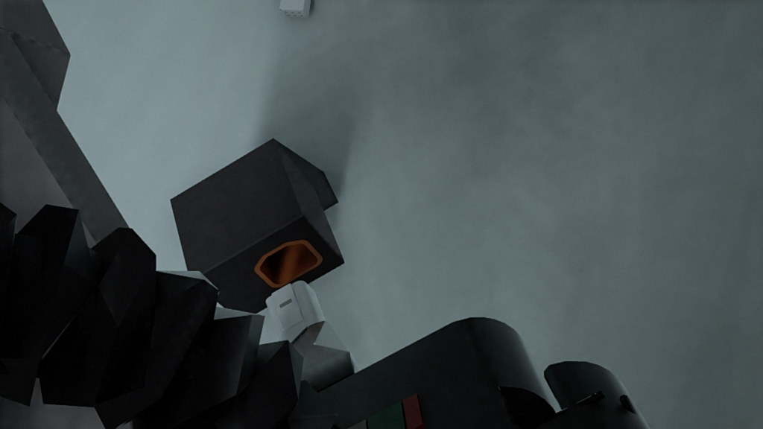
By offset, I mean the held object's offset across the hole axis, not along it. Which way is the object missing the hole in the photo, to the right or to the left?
It's missing it to the left.
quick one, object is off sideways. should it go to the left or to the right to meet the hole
to the right
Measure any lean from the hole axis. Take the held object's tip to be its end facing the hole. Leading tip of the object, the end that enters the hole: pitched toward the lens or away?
Toward the lens
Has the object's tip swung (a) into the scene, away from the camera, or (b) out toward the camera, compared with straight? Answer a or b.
b
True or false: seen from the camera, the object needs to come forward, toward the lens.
True
